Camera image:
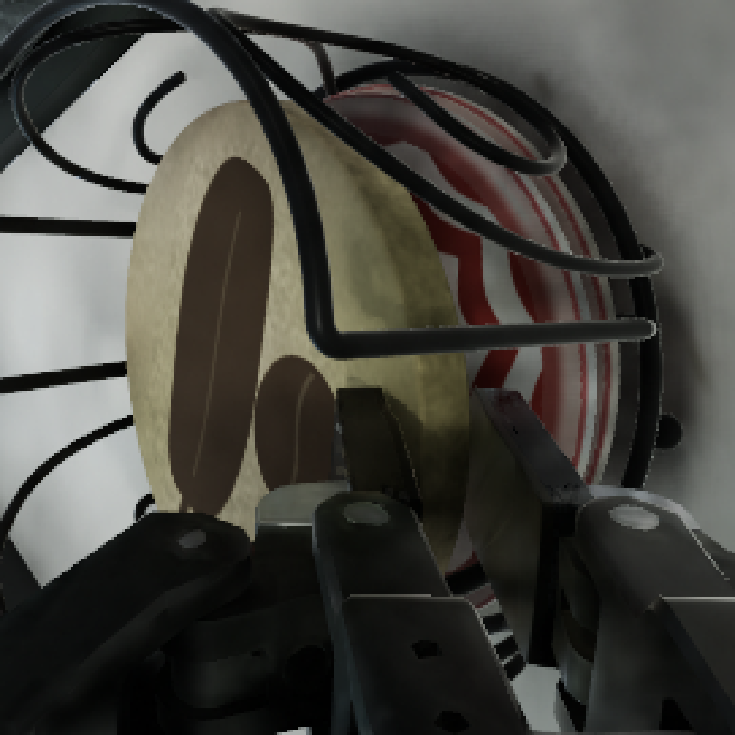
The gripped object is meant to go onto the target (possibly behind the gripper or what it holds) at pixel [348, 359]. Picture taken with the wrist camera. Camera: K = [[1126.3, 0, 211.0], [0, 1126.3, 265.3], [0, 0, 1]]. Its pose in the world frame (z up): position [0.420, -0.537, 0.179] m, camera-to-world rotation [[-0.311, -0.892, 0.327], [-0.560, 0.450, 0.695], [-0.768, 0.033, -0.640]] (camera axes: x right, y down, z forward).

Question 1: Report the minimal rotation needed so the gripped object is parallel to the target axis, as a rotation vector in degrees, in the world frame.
[11, -3, 0]

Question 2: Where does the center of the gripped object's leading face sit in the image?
[286, 374]

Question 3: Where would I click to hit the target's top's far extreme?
[186, 380]

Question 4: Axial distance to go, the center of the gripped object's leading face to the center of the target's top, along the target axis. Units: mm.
16.7 mm

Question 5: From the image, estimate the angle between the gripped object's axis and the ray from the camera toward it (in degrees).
58.0°

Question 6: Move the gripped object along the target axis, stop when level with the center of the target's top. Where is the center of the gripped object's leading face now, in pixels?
[349, 366]

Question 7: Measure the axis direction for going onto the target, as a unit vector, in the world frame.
[0.00, 0.00, -1.00]

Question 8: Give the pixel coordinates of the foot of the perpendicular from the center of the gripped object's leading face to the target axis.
[285, 366]

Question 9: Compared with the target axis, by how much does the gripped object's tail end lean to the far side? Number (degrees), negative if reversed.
11.0

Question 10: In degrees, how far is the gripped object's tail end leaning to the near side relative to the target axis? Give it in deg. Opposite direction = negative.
-11.0

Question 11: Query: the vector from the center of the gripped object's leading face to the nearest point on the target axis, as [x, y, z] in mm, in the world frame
[1.3, -0.5, 0.0]

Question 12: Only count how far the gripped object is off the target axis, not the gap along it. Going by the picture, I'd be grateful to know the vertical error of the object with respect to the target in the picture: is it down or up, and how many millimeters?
Down, 1.4 mm

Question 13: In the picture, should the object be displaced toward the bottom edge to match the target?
No
